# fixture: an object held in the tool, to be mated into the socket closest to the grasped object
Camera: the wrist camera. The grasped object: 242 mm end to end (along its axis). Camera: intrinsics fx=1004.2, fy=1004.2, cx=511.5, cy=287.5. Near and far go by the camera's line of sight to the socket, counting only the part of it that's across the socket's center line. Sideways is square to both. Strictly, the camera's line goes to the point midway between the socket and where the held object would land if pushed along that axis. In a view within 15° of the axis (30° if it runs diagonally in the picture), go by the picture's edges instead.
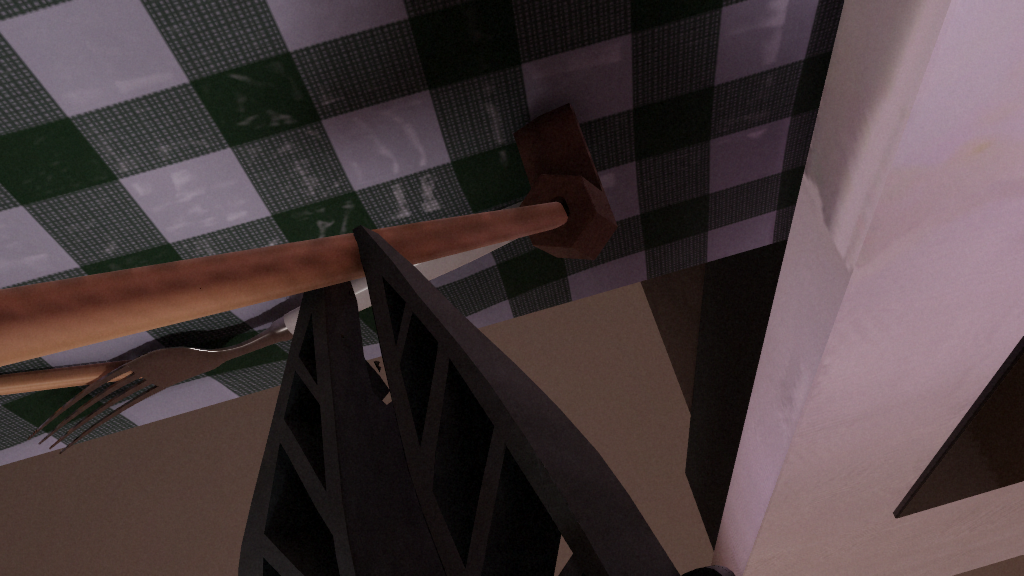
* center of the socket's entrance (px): [556, 210]
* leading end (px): [555, 215]
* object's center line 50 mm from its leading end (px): [498, 227]
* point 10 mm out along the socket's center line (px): [543, 202]
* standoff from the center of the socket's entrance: 11.2 mm
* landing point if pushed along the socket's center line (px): [569, 223]

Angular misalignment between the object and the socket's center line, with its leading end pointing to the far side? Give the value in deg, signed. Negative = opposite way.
13

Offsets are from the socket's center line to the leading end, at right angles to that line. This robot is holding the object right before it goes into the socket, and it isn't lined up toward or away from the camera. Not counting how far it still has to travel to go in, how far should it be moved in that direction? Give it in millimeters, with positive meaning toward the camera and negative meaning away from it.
-5.3 mm

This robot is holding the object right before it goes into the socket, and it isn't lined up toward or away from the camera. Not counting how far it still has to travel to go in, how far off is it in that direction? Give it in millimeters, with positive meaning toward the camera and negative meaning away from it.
+5.3 mm

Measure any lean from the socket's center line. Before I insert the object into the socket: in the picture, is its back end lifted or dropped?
Dropped

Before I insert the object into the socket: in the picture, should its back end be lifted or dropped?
Lifted

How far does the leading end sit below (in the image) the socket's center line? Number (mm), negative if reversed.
1.2
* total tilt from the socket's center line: 16°
